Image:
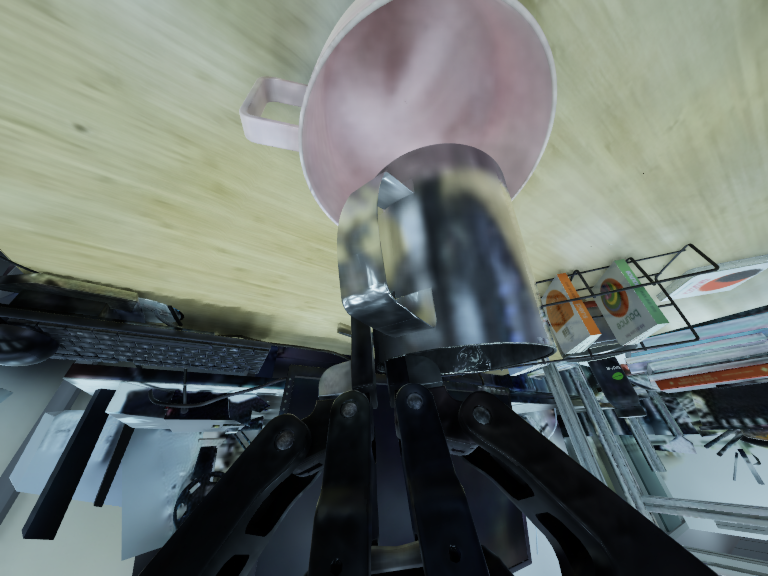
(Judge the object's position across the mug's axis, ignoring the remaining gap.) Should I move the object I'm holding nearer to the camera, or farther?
I should move it nearer.

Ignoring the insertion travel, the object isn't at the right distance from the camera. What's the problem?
It's too far from the camera.

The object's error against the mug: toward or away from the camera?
Away

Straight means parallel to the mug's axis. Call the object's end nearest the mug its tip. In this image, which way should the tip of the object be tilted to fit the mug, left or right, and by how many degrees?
Left, 2.2 degrees

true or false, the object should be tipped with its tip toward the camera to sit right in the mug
false

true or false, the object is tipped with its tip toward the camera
true
